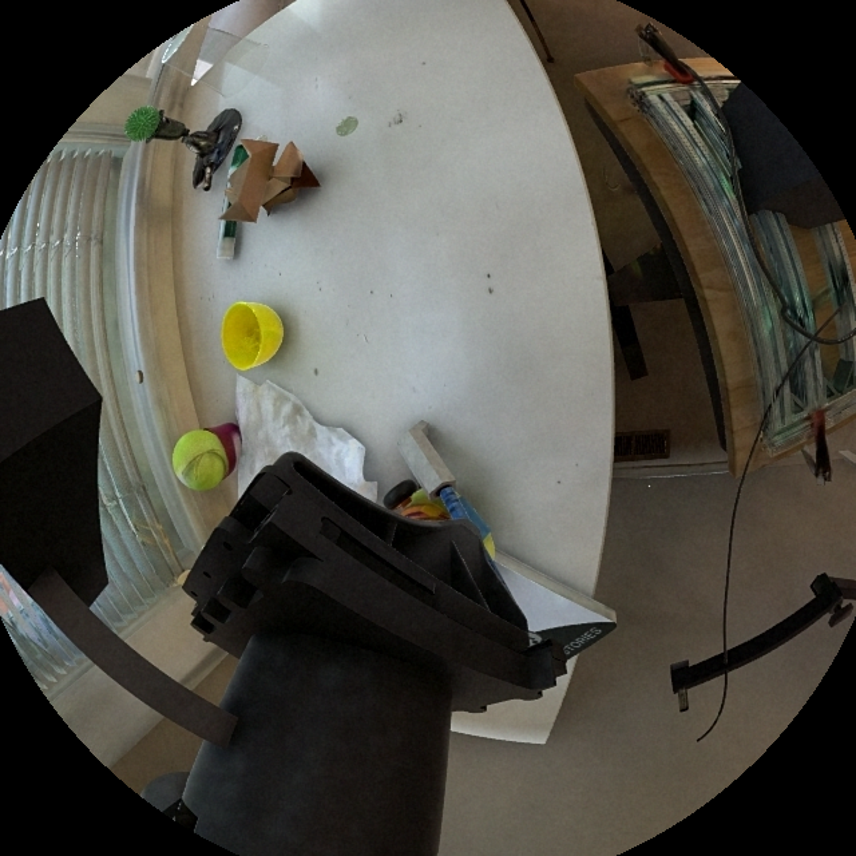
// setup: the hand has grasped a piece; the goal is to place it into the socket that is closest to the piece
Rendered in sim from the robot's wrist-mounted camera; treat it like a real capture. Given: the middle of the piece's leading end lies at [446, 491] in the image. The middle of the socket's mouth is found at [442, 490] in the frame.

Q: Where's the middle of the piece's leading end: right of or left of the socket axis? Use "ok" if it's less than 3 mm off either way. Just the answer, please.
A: ok

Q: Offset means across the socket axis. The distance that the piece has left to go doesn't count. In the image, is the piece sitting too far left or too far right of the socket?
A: Right

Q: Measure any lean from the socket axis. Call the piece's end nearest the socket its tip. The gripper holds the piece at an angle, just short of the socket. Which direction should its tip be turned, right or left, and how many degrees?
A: Left, 4.6 degrees

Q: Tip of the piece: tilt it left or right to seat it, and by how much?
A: Left by 4.6°
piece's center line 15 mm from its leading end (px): [456, 511]
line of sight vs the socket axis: 65.4°
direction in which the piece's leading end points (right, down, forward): [-0.37, -0.65, 0.66]
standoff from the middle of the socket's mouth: 1.6 mm
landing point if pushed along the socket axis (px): [445, 489]
